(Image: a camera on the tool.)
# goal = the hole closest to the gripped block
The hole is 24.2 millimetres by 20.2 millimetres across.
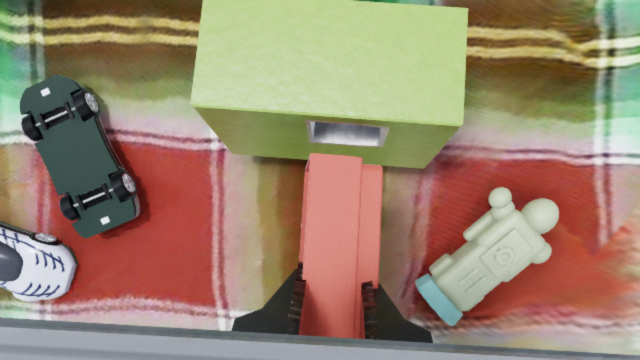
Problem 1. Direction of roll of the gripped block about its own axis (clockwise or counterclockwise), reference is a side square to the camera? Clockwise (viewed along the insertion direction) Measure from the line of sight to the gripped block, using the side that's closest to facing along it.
clockwise

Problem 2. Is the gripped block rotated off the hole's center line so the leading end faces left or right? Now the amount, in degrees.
left, 1°

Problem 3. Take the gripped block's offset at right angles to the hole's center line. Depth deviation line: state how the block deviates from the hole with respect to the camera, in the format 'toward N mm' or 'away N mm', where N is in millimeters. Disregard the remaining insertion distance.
toward 10.0 mm

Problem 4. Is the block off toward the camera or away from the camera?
toward the camera

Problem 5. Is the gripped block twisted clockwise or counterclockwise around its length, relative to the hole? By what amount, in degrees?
clockwise, 6°

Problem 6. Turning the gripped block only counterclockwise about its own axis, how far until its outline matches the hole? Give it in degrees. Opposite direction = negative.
6

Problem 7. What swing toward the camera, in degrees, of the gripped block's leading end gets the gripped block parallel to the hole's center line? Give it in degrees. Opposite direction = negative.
1

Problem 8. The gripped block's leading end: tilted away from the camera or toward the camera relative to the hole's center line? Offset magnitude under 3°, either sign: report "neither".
neither

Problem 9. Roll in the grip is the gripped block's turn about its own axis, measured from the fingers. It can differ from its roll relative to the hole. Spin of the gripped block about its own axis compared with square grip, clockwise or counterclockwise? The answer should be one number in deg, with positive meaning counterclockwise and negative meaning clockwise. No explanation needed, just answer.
-6
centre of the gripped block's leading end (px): [342, 164]
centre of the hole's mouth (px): [346, 135]
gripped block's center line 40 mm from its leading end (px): [333, 317]
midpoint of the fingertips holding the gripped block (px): [333, 277]
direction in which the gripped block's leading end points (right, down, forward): [0.06, -0.98, 0.17]
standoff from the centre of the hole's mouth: 10.6 mm
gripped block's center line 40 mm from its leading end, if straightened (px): [330, 316]
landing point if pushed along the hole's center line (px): [345, 126]
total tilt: 1°
